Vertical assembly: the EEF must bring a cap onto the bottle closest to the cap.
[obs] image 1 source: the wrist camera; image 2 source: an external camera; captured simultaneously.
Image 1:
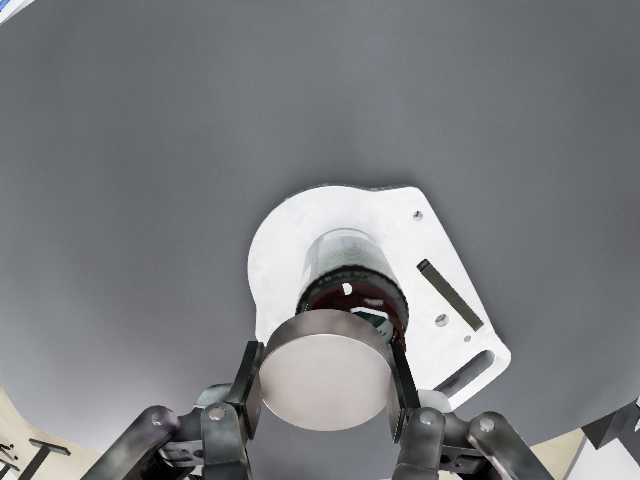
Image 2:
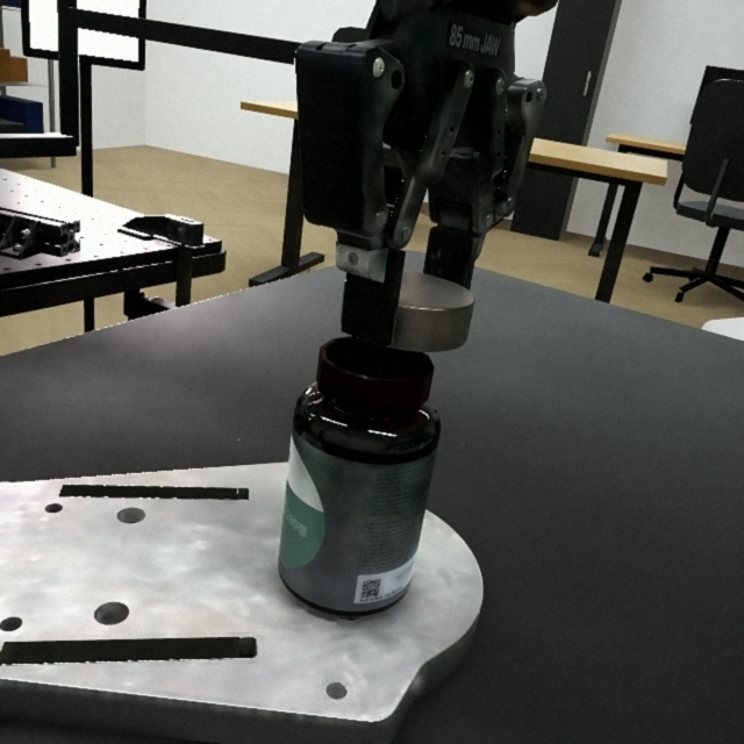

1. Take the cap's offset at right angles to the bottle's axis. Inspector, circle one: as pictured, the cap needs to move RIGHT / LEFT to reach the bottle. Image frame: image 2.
Left
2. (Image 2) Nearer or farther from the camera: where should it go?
nearer
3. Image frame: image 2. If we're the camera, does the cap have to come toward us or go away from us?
toward us
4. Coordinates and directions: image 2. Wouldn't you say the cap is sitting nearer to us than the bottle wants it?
No
